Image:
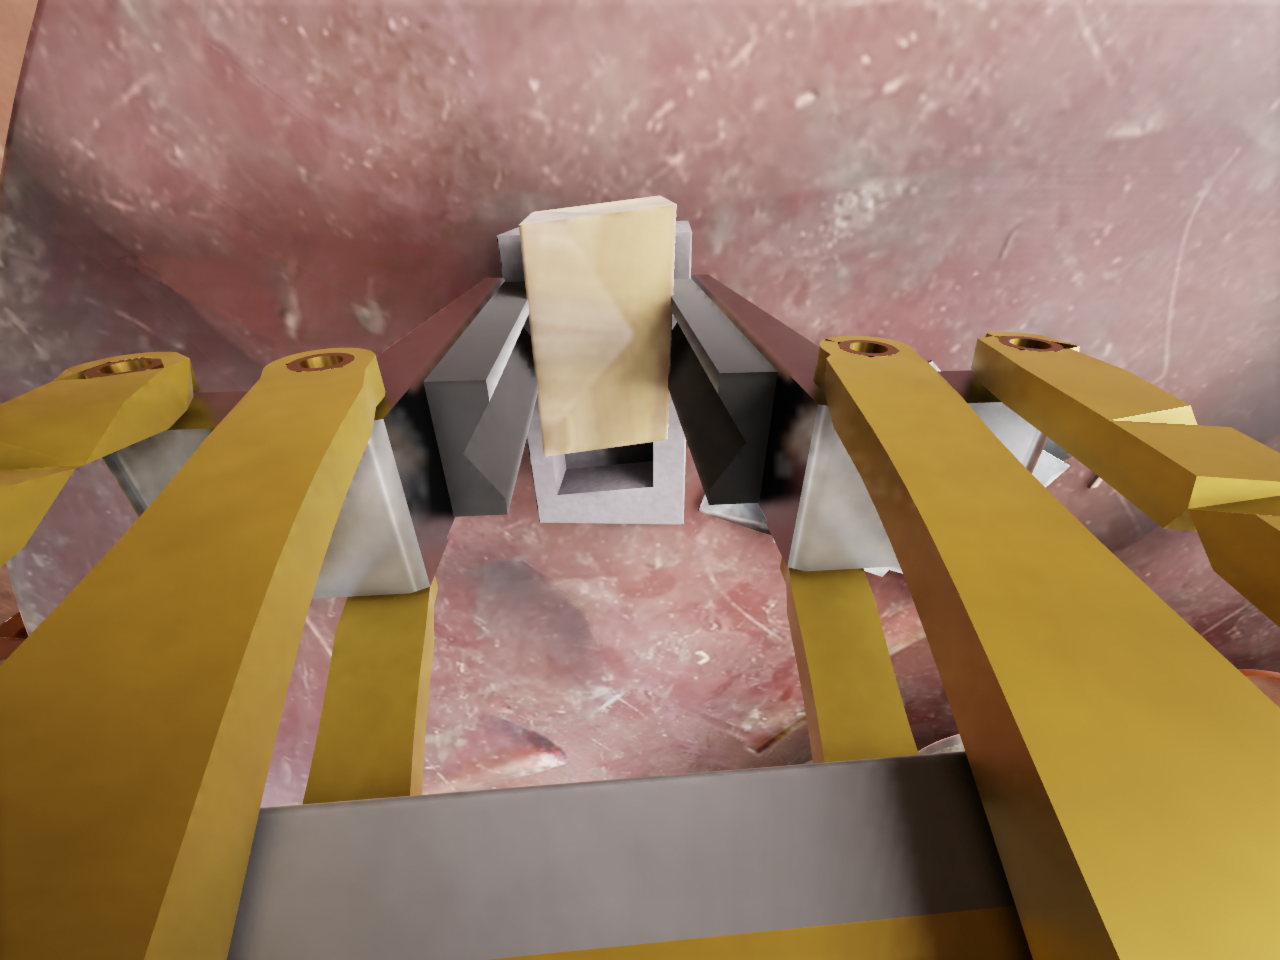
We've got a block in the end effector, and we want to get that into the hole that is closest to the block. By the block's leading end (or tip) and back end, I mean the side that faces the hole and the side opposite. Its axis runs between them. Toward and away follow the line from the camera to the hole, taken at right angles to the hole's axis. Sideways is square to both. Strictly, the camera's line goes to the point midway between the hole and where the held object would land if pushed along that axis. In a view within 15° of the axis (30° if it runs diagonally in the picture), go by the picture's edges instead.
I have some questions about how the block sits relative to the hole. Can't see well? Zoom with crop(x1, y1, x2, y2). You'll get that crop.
crop(320, 0, 1040, 720)
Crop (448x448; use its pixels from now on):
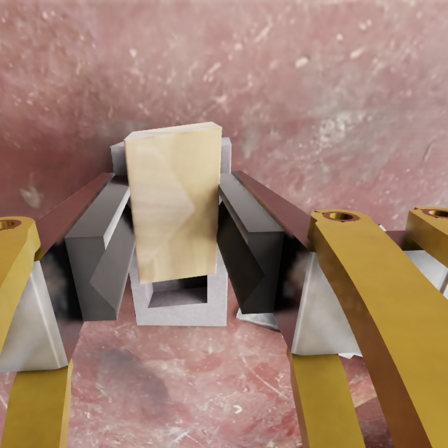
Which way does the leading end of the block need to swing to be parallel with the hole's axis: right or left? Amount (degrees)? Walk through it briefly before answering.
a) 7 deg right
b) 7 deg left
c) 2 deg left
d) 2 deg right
Leading end at (174, 194)
20 mm back along its center line: (175, 208)
If it were straight, that would be at (167, 207)
The difference has a component of 7.1 px right
At about 2.77 px/mm, that's 7.1 / 2.77 = 2.6 mm
Its back end leans asin(2.6 / 20) = 7° that way, so its leading end points left
Final answer: a
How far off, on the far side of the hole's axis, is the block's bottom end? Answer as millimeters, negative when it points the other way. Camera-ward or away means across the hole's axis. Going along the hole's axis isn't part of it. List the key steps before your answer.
Leading end at (174, 194), hole at (174, 260)
Gap along the axis ≈ 2.7 mm
Pushed straight in, it lands at (175, 192)
Its miss has a component of 62.9 px toward the camera
Scale that way ≈ 2.11 px/mm
Offset = 62.9 / 2.11 = 29.8 mm
Final answer: -29.8
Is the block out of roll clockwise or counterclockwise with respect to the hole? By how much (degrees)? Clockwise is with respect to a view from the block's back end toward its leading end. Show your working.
Across its leading end, its midline runs from (138, 194) to (209, 193)
Matched to the hole, that would run from (138, 195) to (209, 192)
So it's rolled about 1° clockwise
Final answer: Clockwise, 1 deg
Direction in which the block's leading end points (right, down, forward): [-0.08, -0.53, 0.85]
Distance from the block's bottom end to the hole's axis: 31.3 mm
